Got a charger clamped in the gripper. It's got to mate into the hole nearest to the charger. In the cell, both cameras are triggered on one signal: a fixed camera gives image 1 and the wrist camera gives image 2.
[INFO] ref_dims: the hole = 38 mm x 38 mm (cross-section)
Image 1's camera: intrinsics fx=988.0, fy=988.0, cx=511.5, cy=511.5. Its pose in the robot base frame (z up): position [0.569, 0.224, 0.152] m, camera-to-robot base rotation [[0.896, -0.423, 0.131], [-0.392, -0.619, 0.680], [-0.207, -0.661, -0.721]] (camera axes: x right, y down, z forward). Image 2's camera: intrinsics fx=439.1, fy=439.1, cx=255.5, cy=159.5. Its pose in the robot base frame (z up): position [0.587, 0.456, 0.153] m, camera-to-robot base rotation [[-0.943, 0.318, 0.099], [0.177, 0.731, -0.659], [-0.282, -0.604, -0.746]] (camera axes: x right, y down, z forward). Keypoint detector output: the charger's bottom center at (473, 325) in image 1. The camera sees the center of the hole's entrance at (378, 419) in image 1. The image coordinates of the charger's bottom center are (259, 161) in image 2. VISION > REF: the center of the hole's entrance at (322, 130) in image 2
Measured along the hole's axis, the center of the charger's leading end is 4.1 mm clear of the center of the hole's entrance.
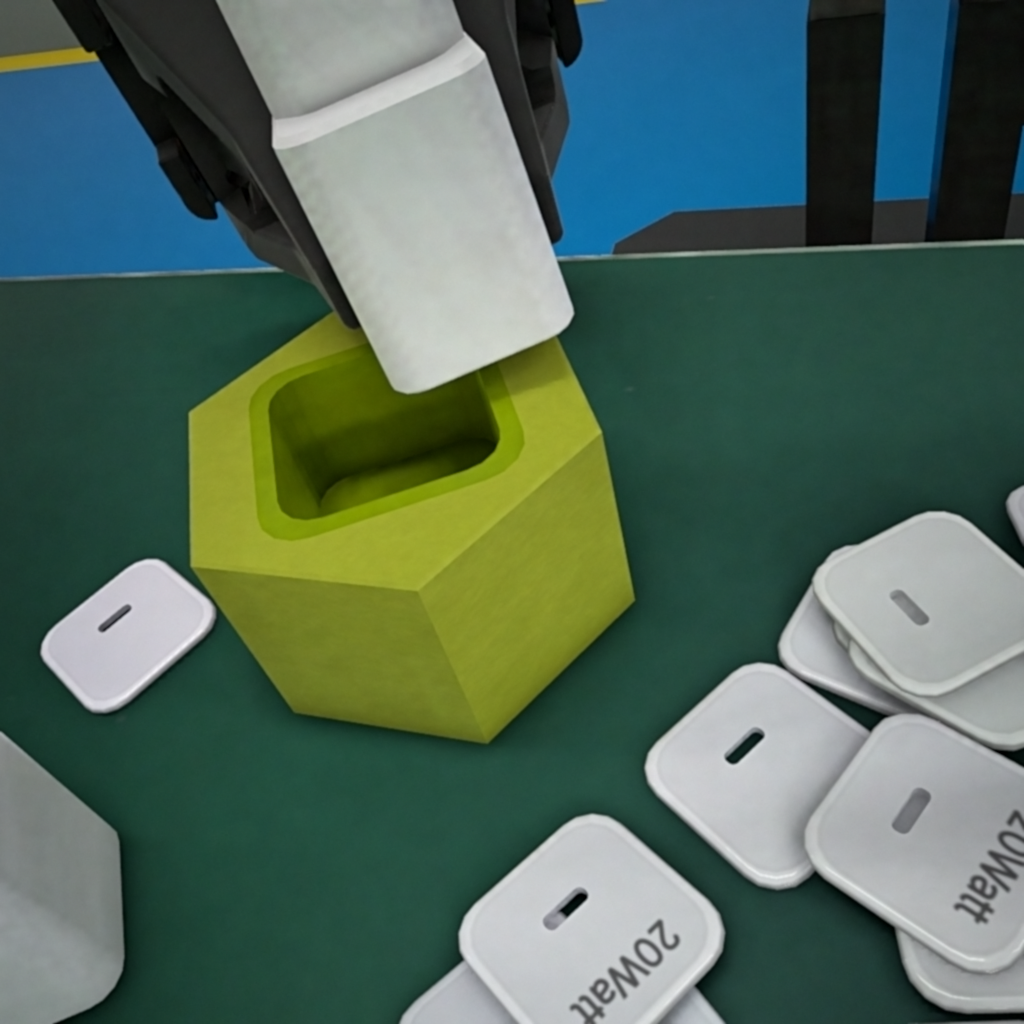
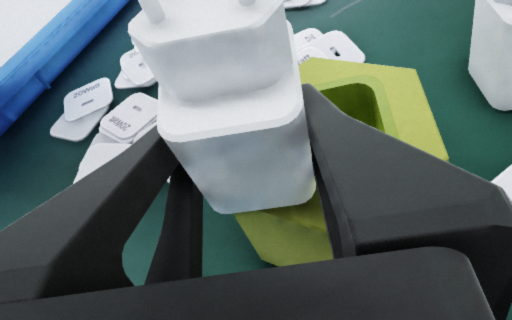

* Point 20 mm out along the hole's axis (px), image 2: (311, 85)
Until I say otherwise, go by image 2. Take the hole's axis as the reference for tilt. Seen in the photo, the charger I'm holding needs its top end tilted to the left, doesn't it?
Yes
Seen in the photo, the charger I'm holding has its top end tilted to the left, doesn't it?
No
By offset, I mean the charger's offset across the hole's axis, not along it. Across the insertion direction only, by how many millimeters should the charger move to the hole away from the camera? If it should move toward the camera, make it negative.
+8 mm
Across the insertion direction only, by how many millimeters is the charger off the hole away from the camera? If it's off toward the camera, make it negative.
-8 mm
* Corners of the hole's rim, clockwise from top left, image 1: (265, 387), (461, 323), (509, 456), (280, 531)
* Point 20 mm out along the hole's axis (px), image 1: (339, 326)
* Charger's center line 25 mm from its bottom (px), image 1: (418, 194)
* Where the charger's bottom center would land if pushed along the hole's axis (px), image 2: (263, 169)
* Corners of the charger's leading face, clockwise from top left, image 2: (208, 126), (305, 110), (318, 202), (209, 217)
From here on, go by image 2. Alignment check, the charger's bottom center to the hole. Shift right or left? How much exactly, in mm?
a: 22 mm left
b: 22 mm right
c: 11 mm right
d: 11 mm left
b
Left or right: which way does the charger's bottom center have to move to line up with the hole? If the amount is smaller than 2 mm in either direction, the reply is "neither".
Right
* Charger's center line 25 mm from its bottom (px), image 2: (242, 117)
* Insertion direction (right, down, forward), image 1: [0.21, 0.66, 0.72]
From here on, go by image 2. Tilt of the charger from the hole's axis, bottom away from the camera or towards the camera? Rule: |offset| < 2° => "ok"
Away
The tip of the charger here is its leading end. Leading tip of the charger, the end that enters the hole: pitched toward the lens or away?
Away
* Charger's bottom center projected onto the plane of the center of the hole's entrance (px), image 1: (478, 343)
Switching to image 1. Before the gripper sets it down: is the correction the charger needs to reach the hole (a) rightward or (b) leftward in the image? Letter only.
b
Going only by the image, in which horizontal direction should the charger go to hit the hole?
Leftward
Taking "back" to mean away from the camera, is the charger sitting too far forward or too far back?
too far back
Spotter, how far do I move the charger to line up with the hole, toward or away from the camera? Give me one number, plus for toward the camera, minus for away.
+11 mm
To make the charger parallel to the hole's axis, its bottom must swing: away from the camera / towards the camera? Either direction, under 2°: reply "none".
Away
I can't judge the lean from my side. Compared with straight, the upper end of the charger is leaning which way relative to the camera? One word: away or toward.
away
